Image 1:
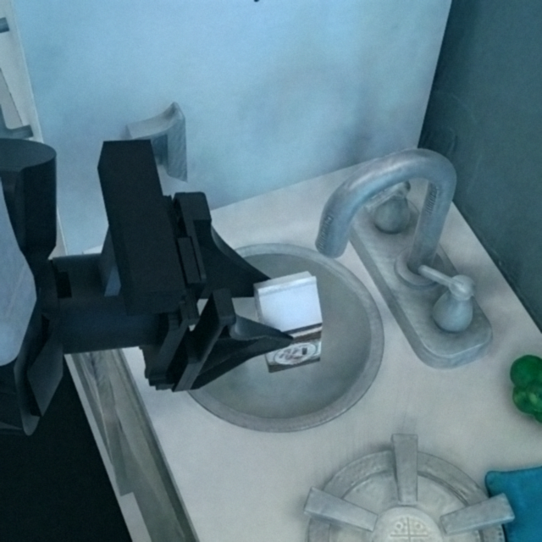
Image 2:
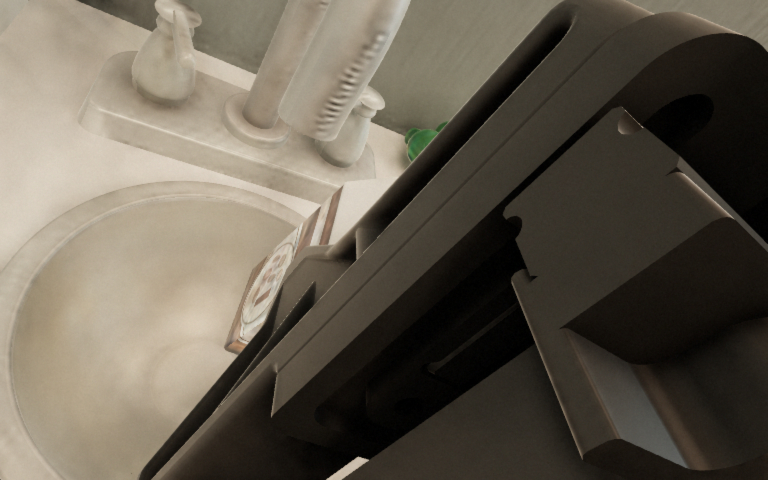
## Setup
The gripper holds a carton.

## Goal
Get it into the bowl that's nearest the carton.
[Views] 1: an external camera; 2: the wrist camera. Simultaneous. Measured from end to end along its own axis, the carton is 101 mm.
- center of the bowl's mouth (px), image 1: (275, 330)
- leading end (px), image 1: (288, 342)
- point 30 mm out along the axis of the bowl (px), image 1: (277, 309)
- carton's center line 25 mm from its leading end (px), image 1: (288, 329)
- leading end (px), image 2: (280, 323)
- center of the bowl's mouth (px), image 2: (227, 329)
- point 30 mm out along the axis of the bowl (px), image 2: (249, 296)
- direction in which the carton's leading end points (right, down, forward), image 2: [-0.60, 0.42, 0.68]
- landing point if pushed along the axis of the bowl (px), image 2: (271, 334)
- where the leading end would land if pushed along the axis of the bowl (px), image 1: (287, 350)
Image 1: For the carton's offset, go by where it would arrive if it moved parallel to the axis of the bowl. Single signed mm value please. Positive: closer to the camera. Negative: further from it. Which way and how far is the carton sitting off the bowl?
15.8
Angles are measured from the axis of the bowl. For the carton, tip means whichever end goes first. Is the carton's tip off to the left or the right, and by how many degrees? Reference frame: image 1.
The right, 3°
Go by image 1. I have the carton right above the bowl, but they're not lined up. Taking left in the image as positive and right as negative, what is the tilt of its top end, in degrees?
3°
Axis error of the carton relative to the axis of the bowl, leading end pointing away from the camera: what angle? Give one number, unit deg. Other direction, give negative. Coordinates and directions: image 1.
9
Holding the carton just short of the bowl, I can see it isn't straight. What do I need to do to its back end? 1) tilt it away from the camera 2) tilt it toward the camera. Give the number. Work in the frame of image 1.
1
